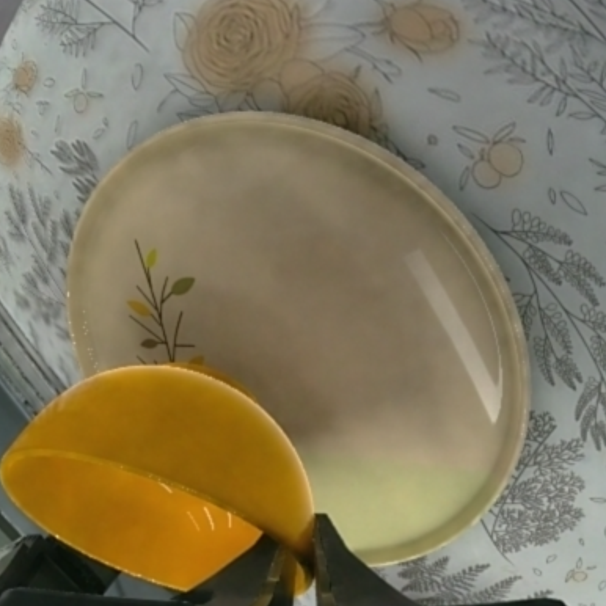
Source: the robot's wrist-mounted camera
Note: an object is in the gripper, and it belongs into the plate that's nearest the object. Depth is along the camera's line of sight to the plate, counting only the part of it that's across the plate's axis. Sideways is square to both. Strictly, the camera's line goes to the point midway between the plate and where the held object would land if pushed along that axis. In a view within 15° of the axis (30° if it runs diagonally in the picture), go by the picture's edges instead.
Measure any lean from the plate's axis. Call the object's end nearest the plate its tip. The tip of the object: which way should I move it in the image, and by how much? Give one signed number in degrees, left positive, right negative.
-19°
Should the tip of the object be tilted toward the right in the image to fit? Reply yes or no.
yes
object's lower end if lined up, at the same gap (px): [227, 413]
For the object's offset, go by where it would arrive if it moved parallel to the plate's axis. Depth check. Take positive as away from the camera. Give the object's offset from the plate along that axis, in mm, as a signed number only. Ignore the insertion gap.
+10.6
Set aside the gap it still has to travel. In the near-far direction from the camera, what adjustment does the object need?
Move it nearer the camera.
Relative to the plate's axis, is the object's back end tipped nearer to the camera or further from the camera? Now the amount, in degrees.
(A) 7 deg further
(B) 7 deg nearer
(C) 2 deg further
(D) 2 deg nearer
C
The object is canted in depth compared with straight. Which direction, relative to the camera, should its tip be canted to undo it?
Away from the camera
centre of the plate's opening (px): [245, 395]
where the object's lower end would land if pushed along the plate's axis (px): [218, 393]
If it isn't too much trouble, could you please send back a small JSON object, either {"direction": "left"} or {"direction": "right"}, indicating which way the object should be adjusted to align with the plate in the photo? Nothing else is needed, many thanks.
{"direction": "right"}
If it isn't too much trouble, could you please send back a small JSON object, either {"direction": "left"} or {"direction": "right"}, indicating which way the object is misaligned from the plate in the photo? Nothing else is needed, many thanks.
{"direction": "left"}
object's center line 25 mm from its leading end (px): [178, 463]
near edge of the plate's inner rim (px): [452, 220]
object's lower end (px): [200, 410]
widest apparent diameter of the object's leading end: 135 px
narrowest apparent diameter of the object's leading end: 78 px
